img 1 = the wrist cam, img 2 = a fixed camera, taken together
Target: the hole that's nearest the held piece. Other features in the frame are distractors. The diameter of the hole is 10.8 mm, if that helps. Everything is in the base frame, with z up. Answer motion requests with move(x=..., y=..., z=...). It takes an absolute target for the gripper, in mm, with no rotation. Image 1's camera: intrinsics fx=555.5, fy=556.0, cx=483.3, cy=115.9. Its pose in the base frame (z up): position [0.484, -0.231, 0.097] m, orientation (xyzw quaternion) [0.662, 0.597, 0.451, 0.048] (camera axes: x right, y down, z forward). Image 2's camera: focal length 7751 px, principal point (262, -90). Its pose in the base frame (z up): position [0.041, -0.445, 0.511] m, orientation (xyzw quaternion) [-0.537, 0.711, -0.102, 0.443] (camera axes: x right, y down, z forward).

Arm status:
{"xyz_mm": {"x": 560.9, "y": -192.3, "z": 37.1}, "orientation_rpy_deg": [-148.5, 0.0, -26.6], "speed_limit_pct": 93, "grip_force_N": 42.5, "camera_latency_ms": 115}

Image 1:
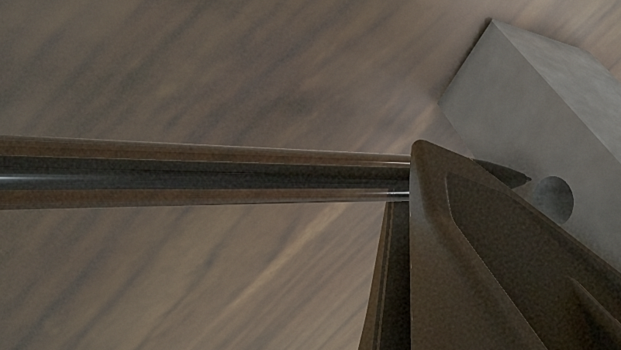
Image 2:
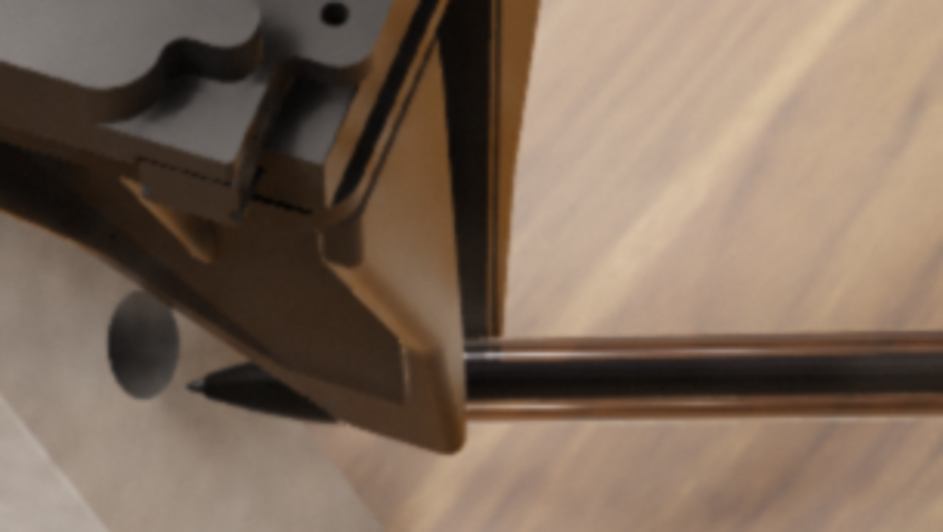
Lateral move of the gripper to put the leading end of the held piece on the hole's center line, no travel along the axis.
move(x=560.8, y=-192.3, z=44.3)
